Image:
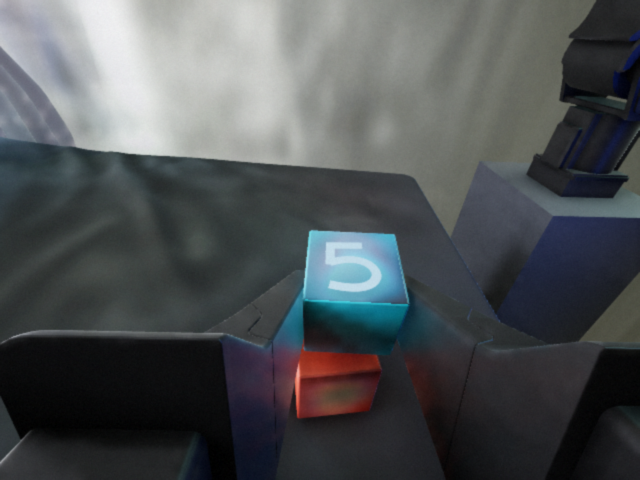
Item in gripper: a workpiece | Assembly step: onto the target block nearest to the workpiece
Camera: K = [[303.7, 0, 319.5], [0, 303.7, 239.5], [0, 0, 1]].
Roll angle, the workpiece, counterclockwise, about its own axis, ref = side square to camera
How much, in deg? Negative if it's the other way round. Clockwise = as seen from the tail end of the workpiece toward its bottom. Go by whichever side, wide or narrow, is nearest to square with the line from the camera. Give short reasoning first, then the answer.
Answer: Across its bottom, its midline runs from [306, 314] to [385, 318]
Square to the camera, that would run from [307, 309] to [385, 323]
So it's rolled about 9° counterclockwise
Final answer: 9
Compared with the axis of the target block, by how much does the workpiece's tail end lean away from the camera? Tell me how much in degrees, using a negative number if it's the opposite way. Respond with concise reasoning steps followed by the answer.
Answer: If it were straight, the workpiece would be seen about 42° from end-on
It's seen about 34° from end-on
Its tail end leans 42 - 34 = 8° closer to the camera, so its bottom points farther from the camera
Final answer: -8
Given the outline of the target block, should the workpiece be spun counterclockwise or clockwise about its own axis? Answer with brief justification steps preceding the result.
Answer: Across its bottom, its midline runs from [306, 314] to [385, 318]
Matched to the target block, that would run from [306, 320] to [384, 313]
So it's rolled about 9° clockwise
Final answer: Counterclockwise
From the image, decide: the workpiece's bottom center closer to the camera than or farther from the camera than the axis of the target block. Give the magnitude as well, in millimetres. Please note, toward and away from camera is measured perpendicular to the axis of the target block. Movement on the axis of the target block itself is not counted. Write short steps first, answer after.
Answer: Bottom at [346, 316], target block at [334, 337]
Gap along the axis ≈ 9.0 mm
Pushed straight on, it lands at [343, 331]
Its miss has a component of 7.7 px farther from the camera
Scale that way ≈ 2.1 px/mm
Offset = 7.7 / 2.1 = 3.7 mm
Final answer: Farther, 3.7 mm
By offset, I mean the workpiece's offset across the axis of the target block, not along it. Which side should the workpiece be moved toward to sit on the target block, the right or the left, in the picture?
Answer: left
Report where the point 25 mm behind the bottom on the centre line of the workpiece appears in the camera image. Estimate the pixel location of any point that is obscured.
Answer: [352, 273]
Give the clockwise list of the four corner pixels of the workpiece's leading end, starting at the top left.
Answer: [309, 283], [381, 287], [390, 356], [303, 352]
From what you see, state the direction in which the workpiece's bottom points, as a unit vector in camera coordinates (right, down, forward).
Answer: [-0.03, 0.73, 0.68]
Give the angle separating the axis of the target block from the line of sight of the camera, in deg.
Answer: 37°
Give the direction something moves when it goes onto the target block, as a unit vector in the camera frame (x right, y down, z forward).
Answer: [-0.06, 0.82, 0.57]
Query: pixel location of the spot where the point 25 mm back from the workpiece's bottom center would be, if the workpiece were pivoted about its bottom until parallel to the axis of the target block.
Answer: [354, 265]
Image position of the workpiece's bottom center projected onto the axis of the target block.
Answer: [336, 322]
